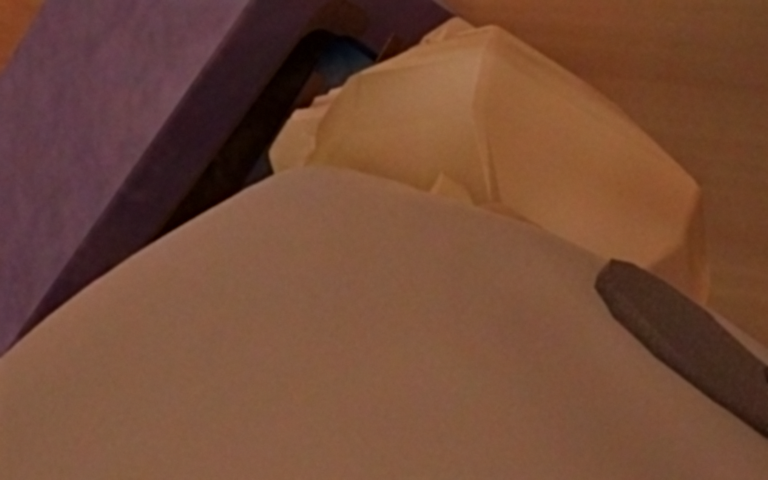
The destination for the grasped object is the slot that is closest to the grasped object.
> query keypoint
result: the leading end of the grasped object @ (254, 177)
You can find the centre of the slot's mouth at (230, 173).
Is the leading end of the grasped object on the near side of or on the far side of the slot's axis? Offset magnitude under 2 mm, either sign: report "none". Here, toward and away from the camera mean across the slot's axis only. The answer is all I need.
near side
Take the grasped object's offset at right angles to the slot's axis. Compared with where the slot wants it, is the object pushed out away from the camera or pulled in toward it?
Pulled in
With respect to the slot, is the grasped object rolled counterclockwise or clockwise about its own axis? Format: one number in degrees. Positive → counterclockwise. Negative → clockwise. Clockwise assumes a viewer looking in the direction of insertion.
-1
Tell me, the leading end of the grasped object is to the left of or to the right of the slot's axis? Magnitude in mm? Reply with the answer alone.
right, 3.5 mm
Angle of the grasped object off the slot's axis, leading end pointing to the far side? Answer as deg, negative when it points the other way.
-2
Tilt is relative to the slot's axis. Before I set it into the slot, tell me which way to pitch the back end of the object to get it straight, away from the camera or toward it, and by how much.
Toward the camera by 2°
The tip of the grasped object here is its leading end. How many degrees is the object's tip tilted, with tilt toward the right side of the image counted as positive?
-8°
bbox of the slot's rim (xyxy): [108, 24, 354, 301]
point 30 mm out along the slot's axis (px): (312, 257)
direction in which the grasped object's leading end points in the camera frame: [-0.79, -0.59, 0.18]
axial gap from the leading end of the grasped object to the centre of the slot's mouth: 8.5 mm
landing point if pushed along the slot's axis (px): (231, 153)
